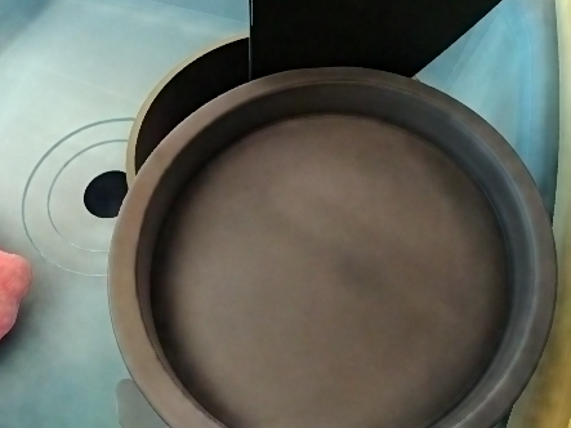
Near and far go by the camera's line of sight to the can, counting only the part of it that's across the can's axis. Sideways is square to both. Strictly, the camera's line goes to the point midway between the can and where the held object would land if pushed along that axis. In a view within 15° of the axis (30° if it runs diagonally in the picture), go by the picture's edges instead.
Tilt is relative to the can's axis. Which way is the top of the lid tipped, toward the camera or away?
away
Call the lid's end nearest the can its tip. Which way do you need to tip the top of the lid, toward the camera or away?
toward
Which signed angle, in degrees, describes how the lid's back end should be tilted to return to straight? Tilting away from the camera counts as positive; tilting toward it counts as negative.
-2°
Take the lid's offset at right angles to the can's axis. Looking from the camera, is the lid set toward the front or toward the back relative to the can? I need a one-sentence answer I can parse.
It is set toward the front.
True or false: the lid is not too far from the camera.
True
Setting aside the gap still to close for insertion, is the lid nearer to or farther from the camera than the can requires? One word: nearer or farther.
nearer
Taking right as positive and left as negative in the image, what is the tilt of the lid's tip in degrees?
-2°
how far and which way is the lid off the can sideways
12.2 mm right
